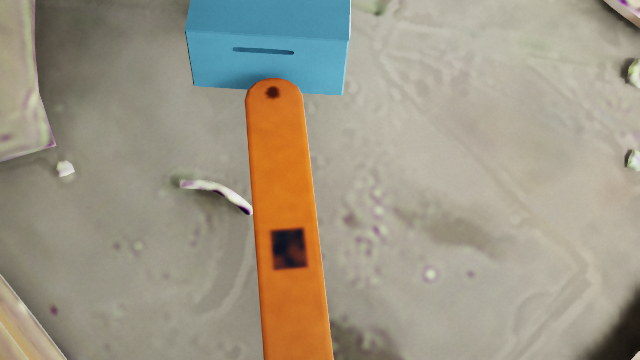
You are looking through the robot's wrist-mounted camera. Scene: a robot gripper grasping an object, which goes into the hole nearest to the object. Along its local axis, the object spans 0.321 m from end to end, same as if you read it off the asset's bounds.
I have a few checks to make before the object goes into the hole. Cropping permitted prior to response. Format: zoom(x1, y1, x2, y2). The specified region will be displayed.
zoom(160, 40, 400, 280)
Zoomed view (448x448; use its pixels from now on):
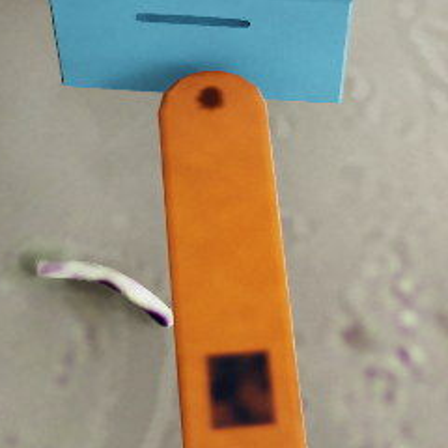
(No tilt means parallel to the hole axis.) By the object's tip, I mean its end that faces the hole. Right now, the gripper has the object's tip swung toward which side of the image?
Left
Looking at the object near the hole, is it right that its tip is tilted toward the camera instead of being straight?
Yes
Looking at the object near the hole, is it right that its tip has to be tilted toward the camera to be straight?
No
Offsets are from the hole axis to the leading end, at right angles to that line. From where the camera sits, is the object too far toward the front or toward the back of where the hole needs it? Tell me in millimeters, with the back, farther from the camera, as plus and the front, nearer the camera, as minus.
+8 mm
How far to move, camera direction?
8 mm toward the camera.
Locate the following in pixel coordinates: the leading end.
(208, 71)
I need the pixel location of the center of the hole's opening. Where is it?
(191, 20)
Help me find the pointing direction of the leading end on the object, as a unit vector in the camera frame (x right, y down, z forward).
[-0.11, -0.88, 0.46]
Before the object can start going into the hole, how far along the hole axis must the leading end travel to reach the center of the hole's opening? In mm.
1 mm
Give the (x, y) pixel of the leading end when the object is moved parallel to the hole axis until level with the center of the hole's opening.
(209, 63)
